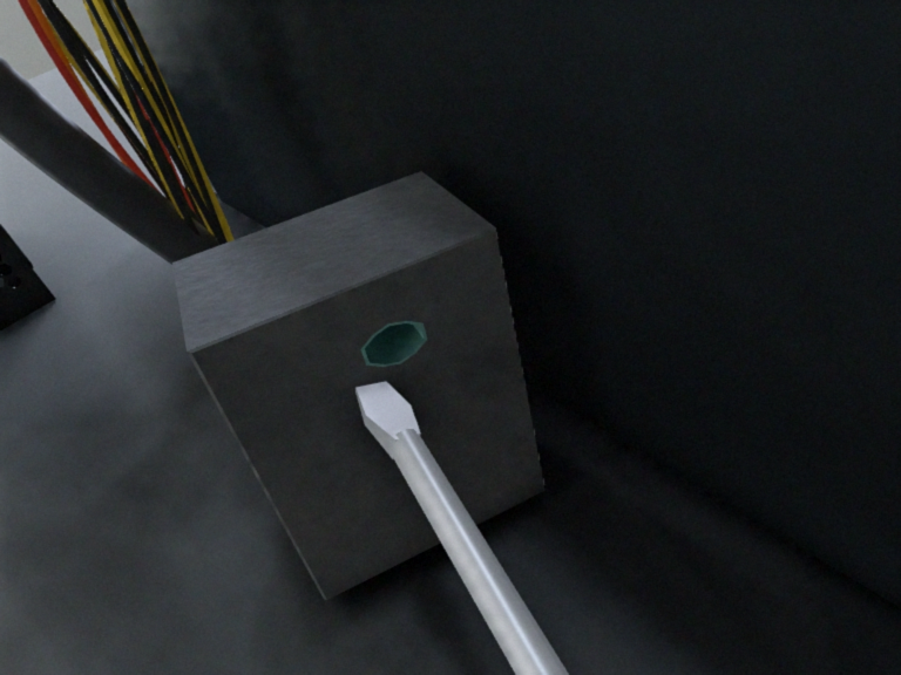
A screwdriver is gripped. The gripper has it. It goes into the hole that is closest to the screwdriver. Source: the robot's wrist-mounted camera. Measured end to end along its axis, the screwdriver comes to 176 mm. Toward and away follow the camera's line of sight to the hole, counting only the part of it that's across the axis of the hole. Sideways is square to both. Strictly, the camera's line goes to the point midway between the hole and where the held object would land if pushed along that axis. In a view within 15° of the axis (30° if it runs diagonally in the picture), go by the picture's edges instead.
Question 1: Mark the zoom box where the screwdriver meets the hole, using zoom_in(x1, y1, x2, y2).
zoom_in(230, 210, 510, 490)
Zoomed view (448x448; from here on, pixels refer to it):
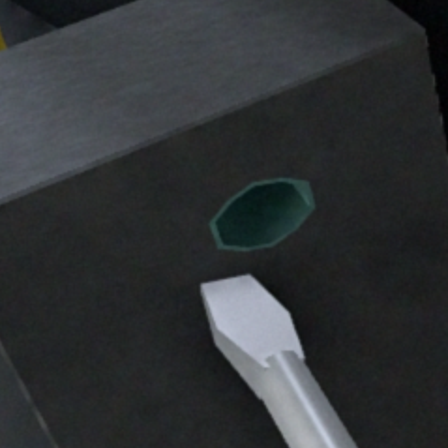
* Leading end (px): x=225, y=282
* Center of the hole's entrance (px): x=263, y=214
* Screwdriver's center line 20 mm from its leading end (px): x=310, y=425
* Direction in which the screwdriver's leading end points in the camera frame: [-0.45, -0.58, 0.68]
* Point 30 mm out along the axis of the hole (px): x=390, y=400
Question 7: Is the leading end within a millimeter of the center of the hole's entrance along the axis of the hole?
Yes
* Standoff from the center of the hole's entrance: 0.6 mm
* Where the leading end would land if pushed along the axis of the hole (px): x=223, y=279
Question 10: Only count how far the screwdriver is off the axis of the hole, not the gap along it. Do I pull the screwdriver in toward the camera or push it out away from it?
Pull it in toward the camera, 4.2 mm.
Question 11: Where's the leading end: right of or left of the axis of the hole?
Left
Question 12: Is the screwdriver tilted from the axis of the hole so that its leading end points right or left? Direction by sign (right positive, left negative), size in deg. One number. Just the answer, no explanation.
-1
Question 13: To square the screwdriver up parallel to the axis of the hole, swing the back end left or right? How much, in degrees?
Left, 1°
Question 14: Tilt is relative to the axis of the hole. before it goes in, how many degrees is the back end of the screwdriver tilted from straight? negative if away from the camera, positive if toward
-10°
